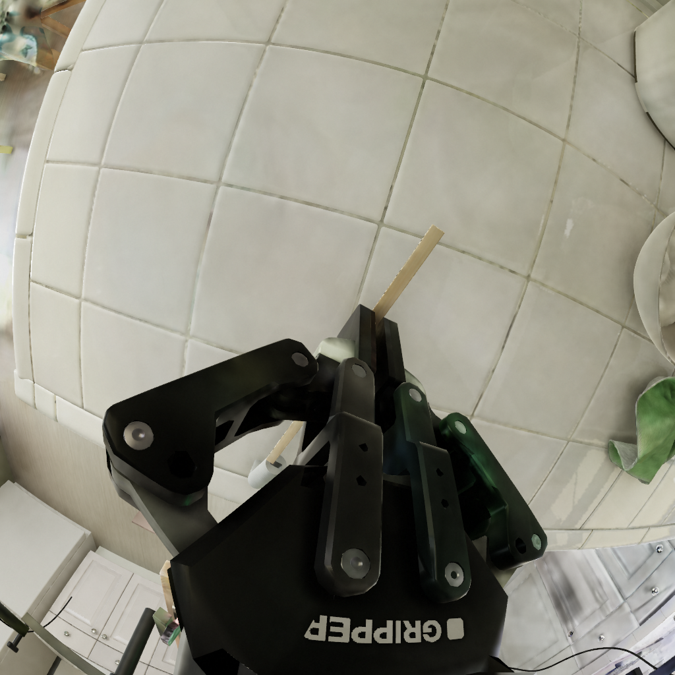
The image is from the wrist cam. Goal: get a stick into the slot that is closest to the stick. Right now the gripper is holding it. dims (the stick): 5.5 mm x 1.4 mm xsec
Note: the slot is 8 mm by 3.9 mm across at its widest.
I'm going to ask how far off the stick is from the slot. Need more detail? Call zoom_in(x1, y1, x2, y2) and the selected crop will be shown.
zoom_in(200, 400, 300, 500)
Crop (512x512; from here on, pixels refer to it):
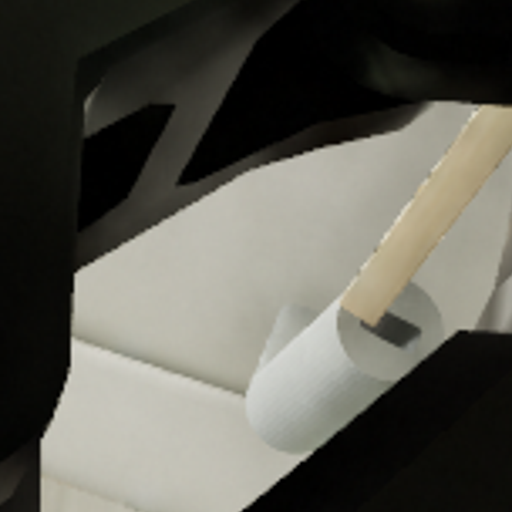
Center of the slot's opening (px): (391, 328)
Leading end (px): (357, 311)
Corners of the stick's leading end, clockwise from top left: (341, 295), (378, 319), (373, 327), (337, 303)
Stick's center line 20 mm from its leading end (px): (413, 236)
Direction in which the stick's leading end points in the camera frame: [-0.47, 0.70, 0.53]
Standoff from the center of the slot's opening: 3.8 mm
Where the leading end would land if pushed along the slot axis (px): (349, 319)
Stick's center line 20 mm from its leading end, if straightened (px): (407, 267)
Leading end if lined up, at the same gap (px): (400, 320)
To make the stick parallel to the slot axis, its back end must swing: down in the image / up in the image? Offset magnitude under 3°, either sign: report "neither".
Down
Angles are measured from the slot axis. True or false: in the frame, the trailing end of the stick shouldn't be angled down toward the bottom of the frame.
False
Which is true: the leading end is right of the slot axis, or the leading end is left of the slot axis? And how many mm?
5.7 mm left
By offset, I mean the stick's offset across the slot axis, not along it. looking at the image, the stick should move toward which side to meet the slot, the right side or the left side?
the right side
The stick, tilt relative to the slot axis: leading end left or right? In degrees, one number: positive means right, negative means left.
-2
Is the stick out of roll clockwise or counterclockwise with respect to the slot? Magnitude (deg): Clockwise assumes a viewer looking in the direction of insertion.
6° clockwise
